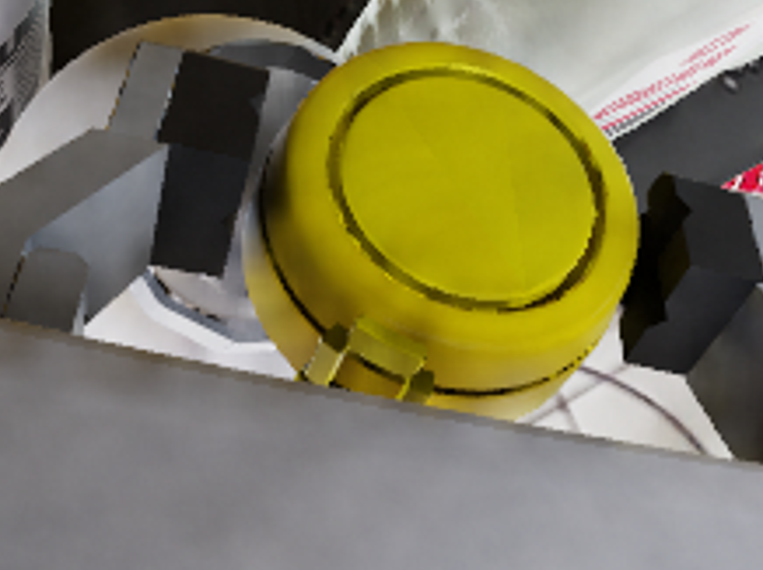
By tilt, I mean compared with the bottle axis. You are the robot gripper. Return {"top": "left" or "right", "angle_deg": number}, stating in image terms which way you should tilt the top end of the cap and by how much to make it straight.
{"top": "right", "angle_deg": 3}

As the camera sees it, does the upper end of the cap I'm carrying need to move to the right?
Yes

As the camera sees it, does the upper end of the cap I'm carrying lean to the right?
No

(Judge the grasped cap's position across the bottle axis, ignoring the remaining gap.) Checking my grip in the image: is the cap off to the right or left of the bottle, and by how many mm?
Right, 15.7 mm

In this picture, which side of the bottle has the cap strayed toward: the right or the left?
It has strayed toward the right.

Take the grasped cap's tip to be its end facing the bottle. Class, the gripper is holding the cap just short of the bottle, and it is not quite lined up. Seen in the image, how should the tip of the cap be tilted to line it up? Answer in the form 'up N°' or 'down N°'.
up 20°

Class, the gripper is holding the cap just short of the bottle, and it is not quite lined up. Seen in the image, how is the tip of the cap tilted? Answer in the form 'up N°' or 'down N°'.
down 20°

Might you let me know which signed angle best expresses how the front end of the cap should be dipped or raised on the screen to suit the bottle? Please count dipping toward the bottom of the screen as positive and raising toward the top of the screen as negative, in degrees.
-20°

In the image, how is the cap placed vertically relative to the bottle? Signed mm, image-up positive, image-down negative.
-12.9 mm

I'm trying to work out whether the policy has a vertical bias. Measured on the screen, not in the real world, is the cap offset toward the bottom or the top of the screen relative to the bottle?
Bottom

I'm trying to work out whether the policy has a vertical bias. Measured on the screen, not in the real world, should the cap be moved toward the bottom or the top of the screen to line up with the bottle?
Top
